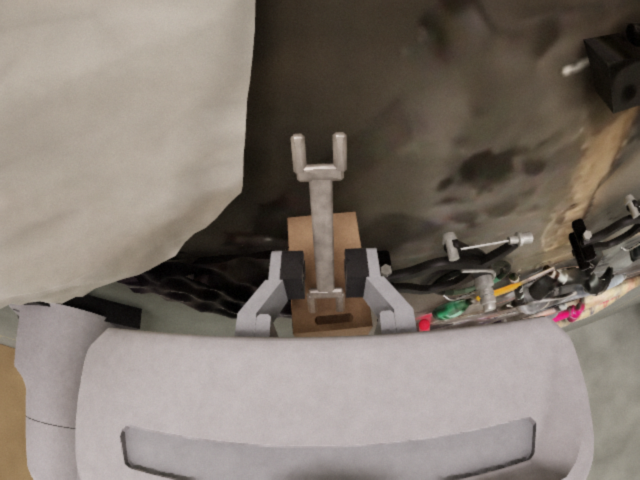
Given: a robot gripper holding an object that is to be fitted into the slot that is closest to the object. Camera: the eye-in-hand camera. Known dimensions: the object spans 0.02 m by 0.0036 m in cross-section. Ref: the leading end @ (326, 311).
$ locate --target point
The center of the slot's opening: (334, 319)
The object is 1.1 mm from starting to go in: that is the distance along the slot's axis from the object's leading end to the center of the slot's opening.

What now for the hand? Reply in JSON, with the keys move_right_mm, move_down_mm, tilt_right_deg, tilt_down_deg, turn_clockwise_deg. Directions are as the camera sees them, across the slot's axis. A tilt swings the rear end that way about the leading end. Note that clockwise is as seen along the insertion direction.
{"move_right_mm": 4.1, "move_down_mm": 4.1, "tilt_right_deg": 0, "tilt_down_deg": 22, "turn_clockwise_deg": -3}
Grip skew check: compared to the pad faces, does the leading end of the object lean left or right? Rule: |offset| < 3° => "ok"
ok
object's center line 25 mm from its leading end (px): (325, 281)
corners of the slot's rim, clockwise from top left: (314, 316), (352, 312), (353, 321), (315, 325)
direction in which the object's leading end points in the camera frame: [0.04, 0.77, 0.64]
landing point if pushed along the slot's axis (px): (326, 312)
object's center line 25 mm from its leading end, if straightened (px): (325, 298)
